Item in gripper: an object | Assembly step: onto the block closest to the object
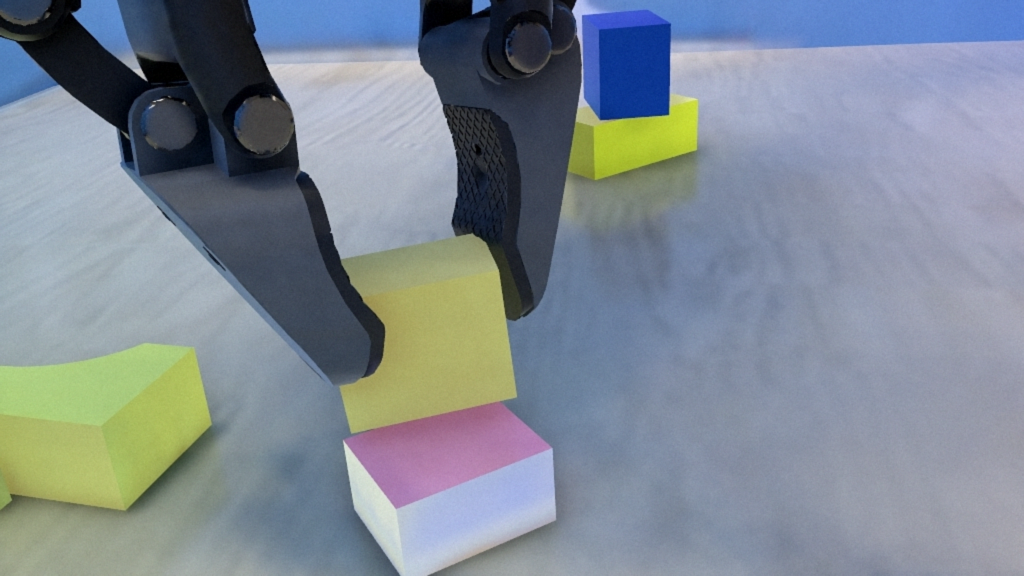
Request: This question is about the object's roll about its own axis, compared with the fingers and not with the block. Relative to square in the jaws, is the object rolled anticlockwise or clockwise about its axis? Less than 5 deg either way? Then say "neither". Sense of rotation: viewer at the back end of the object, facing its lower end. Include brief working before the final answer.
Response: Across its lower end, its midline runs from [348, 407] to [507, 373]
Square in the fingers, that would run from [354, 421] to [498, 361]
So it's rolled about 18° clockwise
Final answer: clockwise
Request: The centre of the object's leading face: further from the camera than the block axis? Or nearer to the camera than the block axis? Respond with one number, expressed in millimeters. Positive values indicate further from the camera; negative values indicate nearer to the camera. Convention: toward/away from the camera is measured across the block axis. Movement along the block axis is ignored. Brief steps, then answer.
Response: Lower end at [429, 390], block at [445, 443]
Gap along the axis ≈ 3.6 mm
Pushed straight on, it lands at [430, 407]
Its miss has a component of 38.2 px further from the camera
Scale that way ≈ 2.99 px/mm
Offset = 38.2 / 2.99 = 12.8 mm
Final answer: 12.8
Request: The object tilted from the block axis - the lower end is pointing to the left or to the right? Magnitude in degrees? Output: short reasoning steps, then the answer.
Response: Lower end at [429, 390]
20 mm back along its center line: [411, 296]
If it were straight, that would be at [418, 293]
The difference has a component of 7.2 px to the left
At about 5.68 px/mm, that's 7.2 / 5.68 = 1.3 mm
Its back end leans asin(1.3 / 20) = 4° that way, so its lower end points to the right
Final answer: 4 deg right
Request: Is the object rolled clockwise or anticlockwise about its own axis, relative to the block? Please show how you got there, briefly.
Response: Across its lower end, its midline runs from [348, 407] to [507, 373]
Matched to the block, that would run from [354, 421] to [498, 361]
So it's rolled about 18° clockwise
Final answer: clockwise
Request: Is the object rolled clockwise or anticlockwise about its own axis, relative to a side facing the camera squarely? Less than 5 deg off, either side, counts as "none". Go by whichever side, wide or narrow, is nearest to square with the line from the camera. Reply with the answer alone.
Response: none
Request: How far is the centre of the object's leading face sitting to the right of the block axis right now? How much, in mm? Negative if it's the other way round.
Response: -1.9
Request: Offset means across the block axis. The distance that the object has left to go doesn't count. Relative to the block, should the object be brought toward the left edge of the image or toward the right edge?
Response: It should be brought toward the right edge.
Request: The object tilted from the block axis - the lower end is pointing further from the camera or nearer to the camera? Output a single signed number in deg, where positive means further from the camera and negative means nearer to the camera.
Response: 3
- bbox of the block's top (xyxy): [342, 389, 553, 509]
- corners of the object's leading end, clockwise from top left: [346, 384], [498, 351], [517, 397], [351, 433]
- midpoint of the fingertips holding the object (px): [427, 361]
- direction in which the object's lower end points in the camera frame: [0.12, 0.88, 0.46]
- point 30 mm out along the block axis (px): [429, 289]
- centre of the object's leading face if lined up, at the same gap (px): [443, 426]
